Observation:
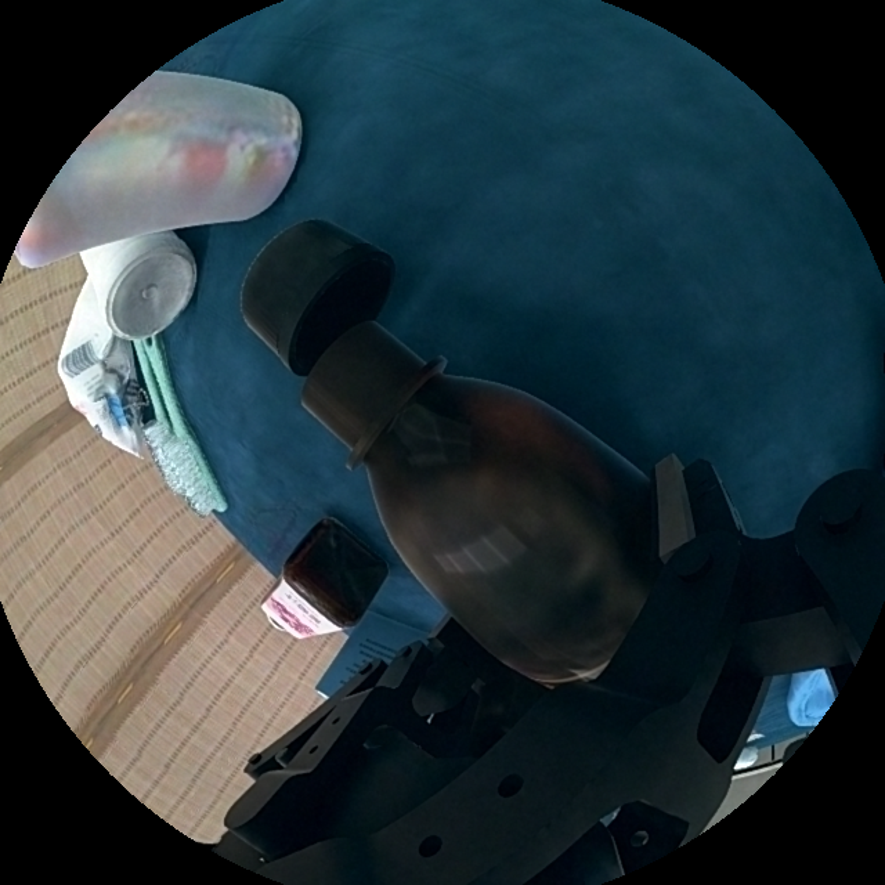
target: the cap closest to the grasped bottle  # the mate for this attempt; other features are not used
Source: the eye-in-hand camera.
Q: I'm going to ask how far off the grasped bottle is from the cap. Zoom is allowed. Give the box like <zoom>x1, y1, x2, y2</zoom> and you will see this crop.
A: <zoom>210, 160, 660, 610</zoom>
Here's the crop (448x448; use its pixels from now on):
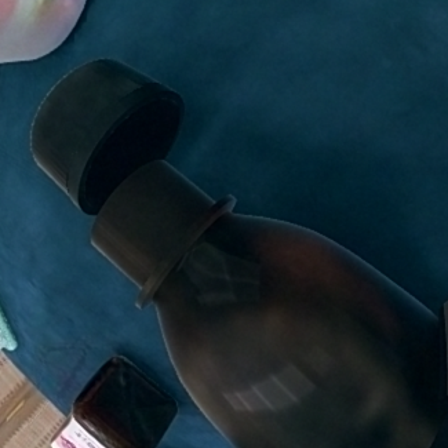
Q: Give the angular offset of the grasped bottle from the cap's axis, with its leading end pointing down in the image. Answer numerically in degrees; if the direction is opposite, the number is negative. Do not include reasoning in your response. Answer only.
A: -1
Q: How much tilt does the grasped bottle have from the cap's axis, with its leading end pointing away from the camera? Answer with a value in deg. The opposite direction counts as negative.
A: -1
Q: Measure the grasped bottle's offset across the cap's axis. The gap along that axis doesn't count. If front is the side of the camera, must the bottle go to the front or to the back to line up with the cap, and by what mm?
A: To the front, 7.8 mm.
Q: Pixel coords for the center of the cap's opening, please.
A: x=135, y=156
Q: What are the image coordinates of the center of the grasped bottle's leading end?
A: x=130, y=204
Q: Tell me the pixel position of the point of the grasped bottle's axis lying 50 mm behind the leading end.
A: x=294, y=347
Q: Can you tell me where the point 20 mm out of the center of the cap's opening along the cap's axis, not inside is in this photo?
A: x=208, y=214
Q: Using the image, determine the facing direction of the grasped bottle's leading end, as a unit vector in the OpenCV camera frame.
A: [-0.75, -0.66, -0.05]
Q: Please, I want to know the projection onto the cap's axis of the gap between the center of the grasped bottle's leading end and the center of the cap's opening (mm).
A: 3.2 mm
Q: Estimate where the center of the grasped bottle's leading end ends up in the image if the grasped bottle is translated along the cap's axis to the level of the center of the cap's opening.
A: x=120, y=195
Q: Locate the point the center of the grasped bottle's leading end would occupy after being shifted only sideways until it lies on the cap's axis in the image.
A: x=146, y=164
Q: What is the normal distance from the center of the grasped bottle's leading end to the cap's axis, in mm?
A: 11.7 mm
